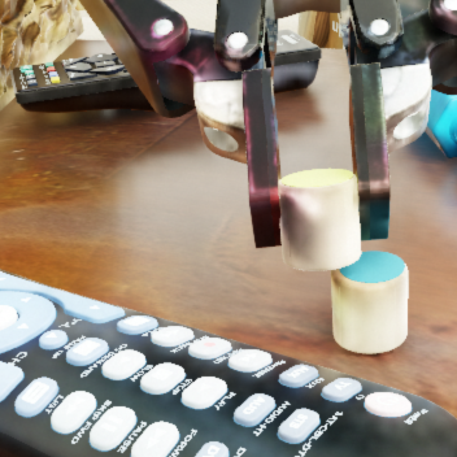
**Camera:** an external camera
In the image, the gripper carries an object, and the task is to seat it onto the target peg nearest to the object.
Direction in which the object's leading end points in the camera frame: [0.09, 0.90, 0.42]
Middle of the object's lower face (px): x=322, y=258
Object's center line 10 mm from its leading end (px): x=319, y=217
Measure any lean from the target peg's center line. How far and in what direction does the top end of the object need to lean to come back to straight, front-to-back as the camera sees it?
8° toward the camera
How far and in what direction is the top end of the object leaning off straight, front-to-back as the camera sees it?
8° away from the camera
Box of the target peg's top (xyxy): [331, 250, 408, 286]
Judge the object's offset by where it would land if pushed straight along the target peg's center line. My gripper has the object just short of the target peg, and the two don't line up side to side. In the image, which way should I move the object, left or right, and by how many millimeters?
Right, 10.9 mm
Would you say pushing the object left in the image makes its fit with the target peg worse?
Yes
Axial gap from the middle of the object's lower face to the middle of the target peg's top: 2.5 mm
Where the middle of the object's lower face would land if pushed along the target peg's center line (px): x=322, y=268
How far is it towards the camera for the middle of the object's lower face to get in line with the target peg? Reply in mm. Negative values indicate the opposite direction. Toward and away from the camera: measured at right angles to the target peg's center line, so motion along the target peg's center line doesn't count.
+0.7
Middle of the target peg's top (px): x=369, y=267
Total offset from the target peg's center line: 11.0 mm
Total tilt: 8°
